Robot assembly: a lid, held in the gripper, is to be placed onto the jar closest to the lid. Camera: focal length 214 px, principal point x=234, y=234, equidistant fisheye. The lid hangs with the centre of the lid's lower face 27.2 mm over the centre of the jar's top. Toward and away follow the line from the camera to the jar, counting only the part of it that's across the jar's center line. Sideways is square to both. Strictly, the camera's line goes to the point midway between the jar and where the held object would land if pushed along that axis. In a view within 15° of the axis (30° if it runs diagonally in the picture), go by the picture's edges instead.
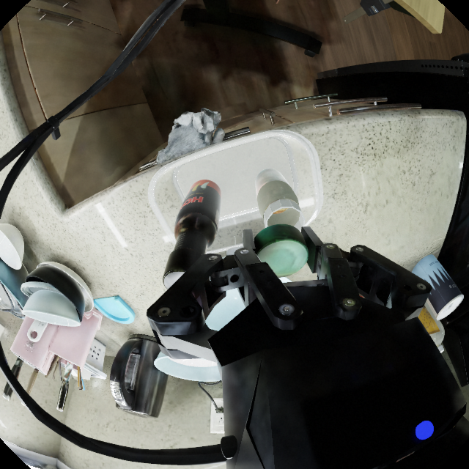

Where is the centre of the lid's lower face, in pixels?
x=277, y=244
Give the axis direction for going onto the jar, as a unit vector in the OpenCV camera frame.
[0.00, -0.59, 0.81]
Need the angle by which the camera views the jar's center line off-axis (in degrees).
36°
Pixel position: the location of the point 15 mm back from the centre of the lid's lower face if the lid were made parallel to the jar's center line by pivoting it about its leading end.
x=280, y=257
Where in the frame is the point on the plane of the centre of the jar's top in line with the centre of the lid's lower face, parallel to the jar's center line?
x=272, y=225
